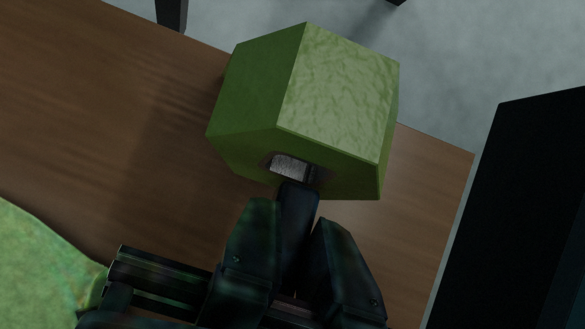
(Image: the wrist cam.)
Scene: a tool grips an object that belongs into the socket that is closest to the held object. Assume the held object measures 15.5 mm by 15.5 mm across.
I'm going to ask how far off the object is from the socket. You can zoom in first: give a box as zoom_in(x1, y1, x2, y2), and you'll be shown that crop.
zoom_in(210, 150, 360, 300)
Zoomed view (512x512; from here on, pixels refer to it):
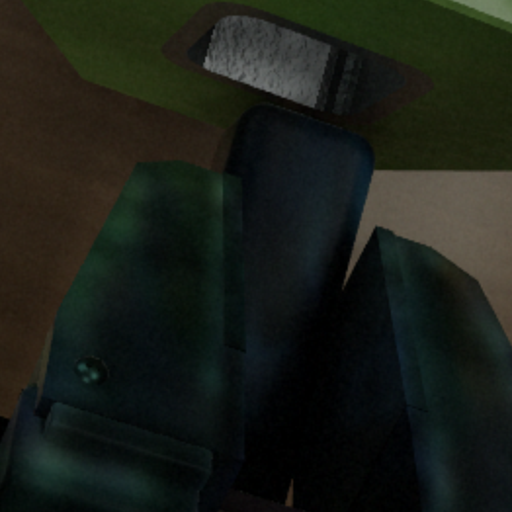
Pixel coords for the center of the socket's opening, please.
(293, 67)
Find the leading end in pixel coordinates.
(301, 129)
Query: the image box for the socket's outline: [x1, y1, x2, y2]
[177, 8, 418, 120]
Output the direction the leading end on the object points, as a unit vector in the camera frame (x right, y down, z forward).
[0.26, -0.91, 0.33]
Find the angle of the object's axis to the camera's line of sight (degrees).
73 deg
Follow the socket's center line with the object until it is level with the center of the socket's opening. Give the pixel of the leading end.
(306, 110)
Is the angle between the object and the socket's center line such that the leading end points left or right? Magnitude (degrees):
right, 1 deg
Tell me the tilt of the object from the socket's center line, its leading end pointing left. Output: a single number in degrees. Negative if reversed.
-1
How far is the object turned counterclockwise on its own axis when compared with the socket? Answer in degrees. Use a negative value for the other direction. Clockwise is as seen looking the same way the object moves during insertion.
+4
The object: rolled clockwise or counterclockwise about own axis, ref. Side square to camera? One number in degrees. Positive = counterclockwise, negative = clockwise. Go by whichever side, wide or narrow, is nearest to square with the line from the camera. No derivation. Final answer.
-11
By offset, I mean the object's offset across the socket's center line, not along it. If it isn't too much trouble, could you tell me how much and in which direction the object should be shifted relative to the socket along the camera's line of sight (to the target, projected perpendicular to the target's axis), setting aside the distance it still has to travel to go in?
12.7 mm toward the camera
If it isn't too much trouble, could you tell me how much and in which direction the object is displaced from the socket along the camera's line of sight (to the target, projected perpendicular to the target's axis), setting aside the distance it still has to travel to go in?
12.7 mm away from the camera
